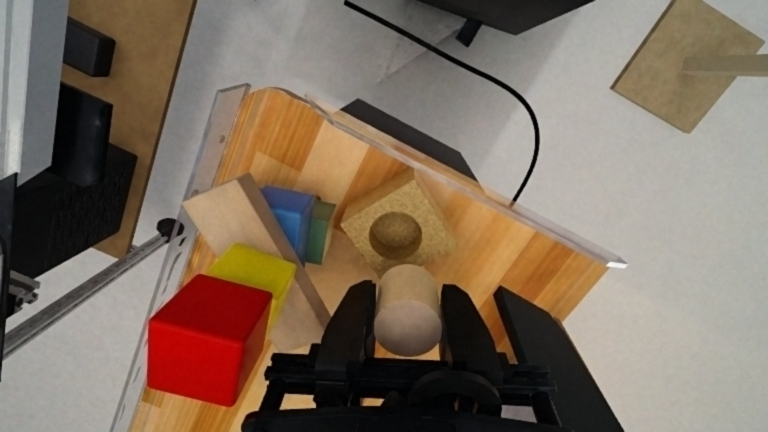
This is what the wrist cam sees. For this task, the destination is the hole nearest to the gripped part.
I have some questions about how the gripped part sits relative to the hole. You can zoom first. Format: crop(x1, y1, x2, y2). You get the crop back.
crop(270, 160, 470, 360)
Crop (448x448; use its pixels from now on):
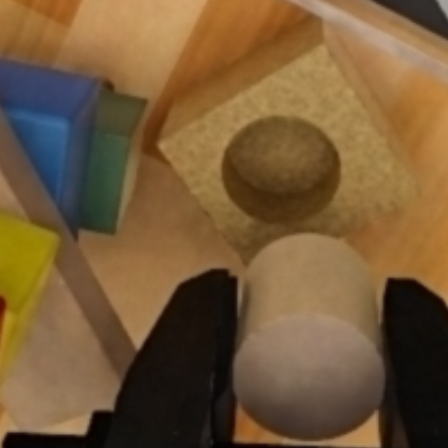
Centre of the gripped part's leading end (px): [308, 290]
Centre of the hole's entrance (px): [280, 171]
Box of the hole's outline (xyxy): [221, 115, 341, 224]
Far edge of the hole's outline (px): [280, 224]
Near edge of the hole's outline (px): [281, 115]
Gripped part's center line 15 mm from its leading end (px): [308, 332]
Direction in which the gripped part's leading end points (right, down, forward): [0.06, -0.37, 0.93]
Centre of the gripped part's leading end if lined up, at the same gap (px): [277, 233]
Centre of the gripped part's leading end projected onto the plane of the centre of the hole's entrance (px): [307, 222]

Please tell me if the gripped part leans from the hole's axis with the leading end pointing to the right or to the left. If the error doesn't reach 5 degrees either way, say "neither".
neither

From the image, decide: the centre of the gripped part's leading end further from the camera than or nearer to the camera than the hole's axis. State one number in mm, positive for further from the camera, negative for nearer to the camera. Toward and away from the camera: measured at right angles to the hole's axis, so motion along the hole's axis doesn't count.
14

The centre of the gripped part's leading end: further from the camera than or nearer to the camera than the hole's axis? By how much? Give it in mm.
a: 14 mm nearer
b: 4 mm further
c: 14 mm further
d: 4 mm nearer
c

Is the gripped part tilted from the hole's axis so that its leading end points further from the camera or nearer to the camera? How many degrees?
0 degrees
